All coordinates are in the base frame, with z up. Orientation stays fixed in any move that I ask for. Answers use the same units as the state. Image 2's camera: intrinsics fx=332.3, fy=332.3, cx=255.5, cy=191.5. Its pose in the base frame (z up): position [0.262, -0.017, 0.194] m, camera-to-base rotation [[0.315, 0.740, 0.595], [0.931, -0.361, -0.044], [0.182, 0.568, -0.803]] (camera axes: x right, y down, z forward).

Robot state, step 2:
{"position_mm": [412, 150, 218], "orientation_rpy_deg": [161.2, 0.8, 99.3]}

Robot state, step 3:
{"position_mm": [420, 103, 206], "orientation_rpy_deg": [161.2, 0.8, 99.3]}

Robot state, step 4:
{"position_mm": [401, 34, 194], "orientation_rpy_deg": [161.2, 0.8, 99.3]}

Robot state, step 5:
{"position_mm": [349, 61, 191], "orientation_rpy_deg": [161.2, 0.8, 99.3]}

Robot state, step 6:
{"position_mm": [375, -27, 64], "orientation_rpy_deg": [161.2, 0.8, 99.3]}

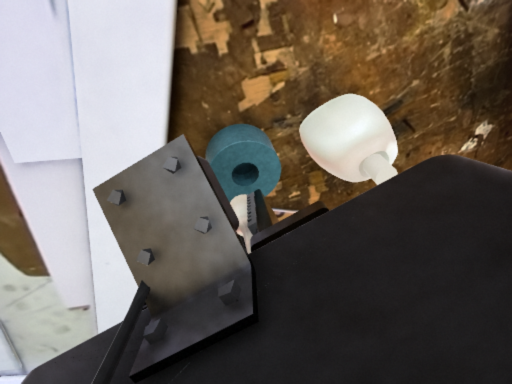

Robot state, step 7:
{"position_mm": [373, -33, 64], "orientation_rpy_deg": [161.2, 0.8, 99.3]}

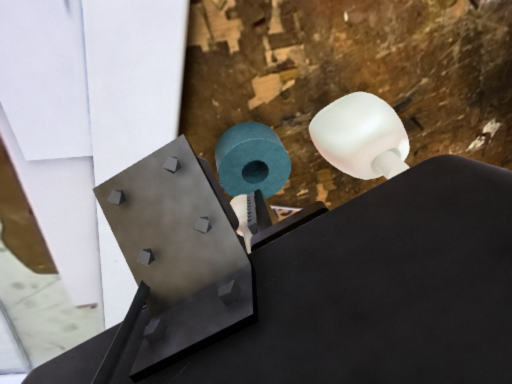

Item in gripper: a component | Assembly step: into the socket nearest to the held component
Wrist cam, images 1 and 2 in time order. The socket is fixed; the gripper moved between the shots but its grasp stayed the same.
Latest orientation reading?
[161.2, 0.8, 99.3]

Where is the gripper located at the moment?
[373, -33, 64]

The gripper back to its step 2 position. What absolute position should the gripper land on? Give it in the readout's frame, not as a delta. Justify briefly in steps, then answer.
Now at [373, -33, 64]
Move by [39, 183, 154]
x: 373 + 39 = 412
y: -33 + 183 = 150
z: 64 + 154 = 218
=> [412, 150, 218]

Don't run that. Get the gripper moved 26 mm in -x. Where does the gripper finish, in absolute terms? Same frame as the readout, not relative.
[347, -33, 64]
